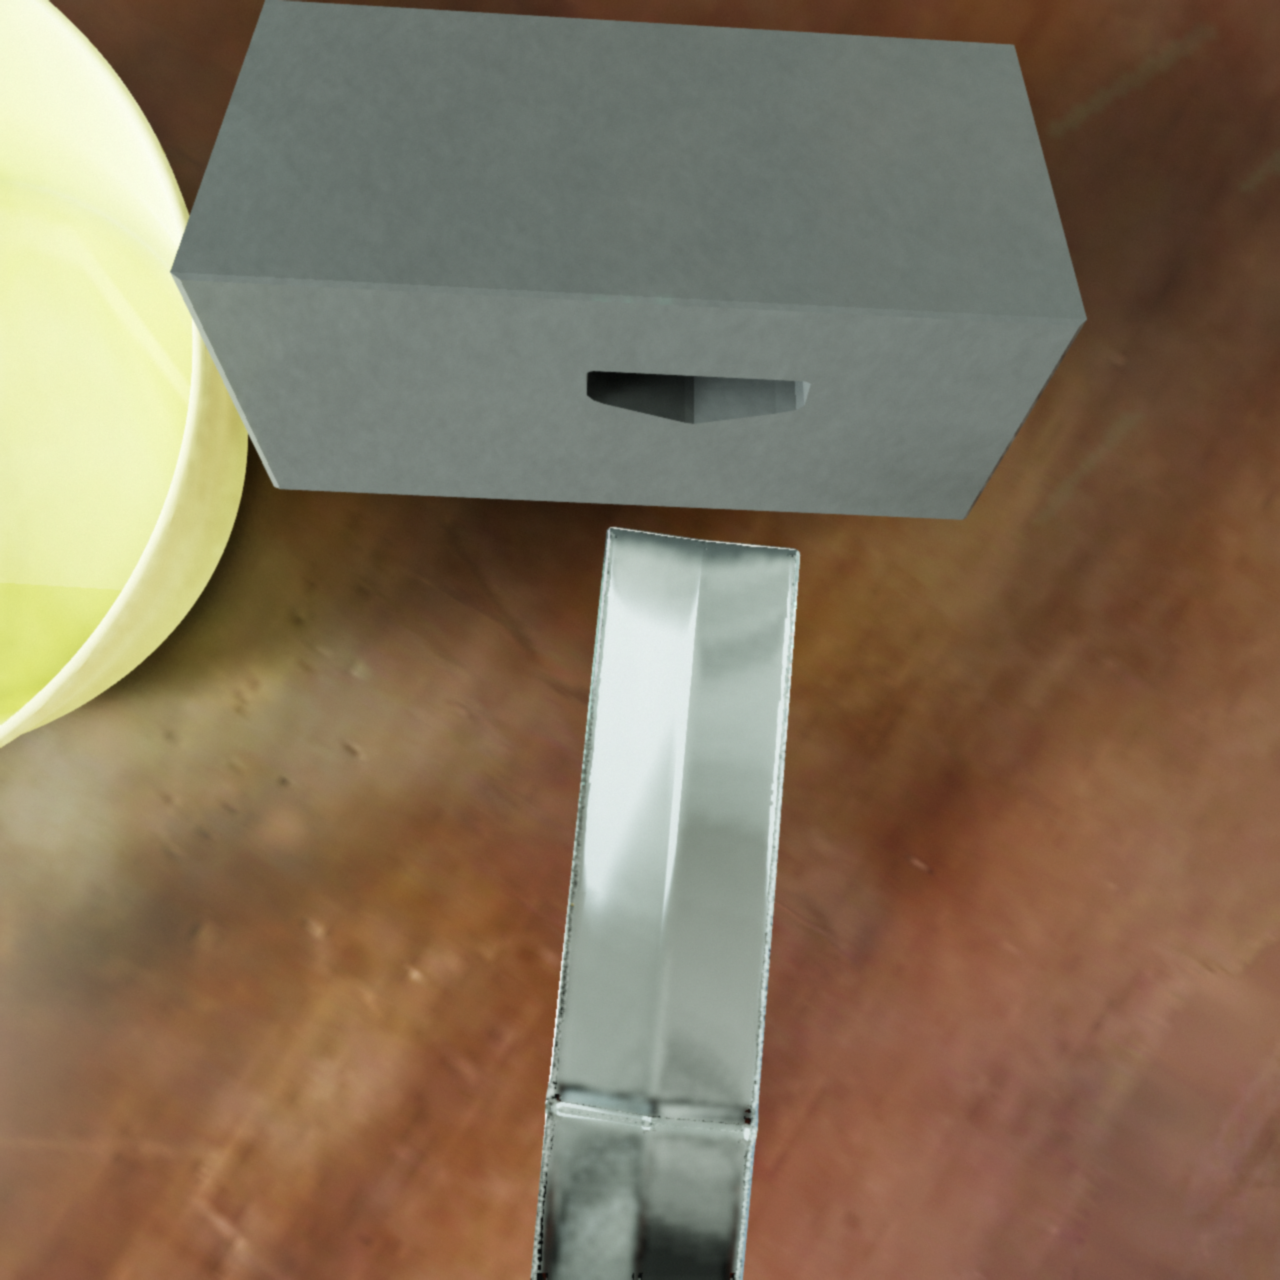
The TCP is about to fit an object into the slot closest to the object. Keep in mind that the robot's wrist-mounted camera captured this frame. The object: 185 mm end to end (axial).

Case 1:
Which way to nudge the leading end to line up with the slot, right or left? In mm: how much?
Left, 0.5 mm
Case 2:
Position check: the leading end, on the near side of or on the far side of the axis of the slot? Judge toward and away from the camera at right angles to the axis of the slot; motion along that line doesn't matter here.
Far side
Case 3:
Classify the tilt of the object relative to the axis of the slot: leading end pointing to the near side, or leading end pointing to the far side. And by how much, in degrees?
Far side, 9.8 degrees
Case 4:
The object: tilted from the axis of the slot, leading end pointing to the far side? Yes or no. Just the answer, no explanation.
Yes
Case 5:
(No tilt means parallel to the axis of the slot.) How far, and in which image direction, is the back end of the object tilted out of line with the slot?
4.0° to the left
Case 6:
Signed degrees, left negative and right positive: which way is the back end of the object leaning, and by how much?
-4.0°
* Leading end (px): [702, 540]
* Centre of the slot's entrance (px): [695, 400]
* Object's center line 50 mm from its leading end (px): [654, 1114]
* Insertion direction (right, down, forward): [0.02, -0.89, 0.46]
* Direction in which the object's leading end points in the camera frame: [0.10, -0.79, 0.60]
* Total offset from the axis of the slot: 2.8 mm
